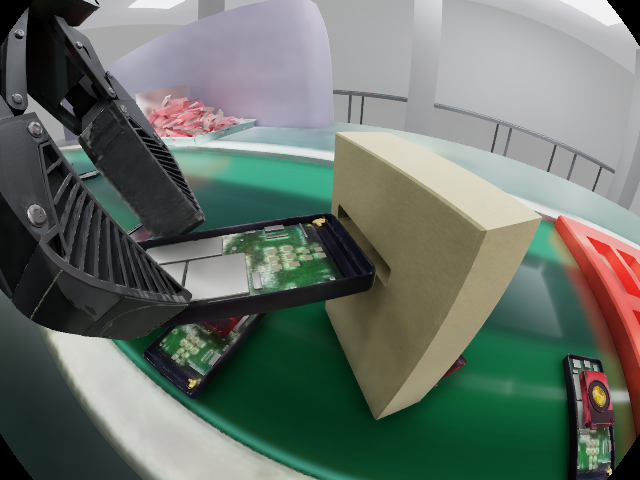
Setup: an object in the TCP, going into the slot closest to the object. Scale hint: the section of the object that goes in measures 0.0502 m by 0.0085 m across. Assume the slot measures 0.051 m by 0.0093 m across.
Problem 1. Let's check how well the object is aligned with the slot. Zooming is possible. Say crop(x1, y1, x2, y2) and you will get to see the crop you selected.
crop(80, 70, 450, 440)
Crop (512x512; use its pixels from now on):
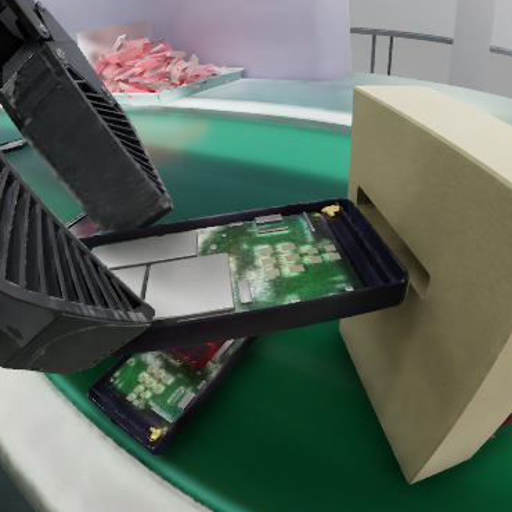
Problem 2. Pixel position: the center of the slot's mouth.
(386, 234)
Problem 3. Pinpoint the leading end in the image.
(375, 242)
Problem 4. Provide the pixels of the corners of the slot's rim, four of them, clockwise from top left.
(357, 184), (430, 276), (423, 302), (356, 206)
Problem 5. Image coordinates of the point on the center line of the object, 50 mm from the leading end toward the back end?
(210, 270)
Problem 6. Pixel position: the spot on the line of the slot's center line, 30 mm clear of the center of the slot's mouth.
(290, 250)
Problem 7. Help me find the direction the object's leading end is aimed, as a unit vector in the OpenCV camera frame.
[0.95, -0.15, 0.26]
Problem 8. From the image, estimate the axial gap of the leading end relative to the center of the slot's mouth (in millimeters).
3.3 mm
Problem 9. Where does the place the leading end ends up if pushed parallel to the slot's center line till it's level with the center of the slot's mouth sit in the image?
(385, 240)
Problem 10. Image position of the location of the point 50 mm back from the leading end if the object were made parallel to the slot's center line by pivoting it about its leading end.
(210, 269)
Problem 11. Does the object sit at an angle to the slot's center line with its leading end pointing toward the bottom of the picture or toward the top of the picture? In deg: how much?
0 deg
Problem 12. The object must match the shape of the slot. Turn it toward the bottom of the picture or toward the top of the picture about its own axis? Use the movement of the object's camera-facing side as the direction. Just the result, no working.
Down
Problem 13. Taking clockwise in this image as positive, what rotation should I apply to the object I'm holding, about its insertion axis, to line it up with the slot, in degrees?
+3°
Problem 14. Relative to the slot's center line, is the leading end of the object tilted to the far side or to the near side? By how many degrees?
0 deg
